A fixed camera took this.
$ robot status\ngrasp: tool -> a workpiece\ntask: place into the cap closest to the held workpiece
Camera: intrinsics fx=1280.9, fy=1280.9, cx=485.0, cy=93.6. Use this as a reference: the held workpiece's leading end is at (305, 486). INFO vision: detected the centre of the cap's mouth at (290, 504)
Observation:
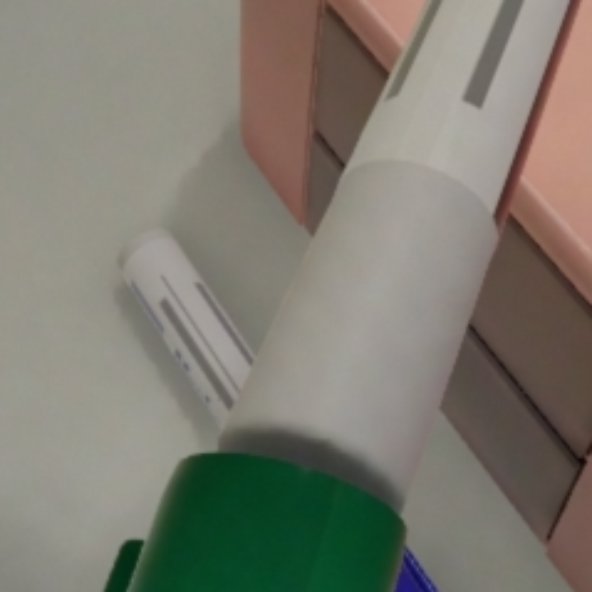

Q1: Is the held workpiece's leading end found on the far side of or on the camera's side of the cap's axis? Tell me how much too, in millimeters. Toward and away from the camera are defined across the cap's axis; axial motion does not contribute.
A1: 0.3 mm to the far side

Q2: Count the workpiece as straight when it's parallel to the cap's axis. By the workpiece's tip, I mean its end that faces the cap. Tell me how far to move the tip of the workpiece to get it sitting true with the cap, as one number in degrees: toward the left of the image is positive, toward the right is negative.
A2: -5°

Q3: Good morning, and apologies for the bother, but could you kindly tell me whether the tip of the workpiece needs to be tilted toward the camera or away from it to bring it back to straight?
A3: Away

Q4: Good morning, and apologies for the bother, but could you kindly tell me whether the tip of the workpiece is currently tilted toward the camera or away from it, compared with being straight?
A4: Toward
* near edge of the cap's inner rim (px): (300, 469)
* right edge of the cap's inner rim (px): (395, 535)
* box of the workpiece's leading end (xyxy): [212, 427, 401, 540]
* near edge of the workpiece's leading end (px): (321, 440)
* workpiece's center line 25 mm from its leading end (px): (419, 210)
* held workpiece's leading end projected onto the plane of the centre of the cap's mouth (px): (299, 508)
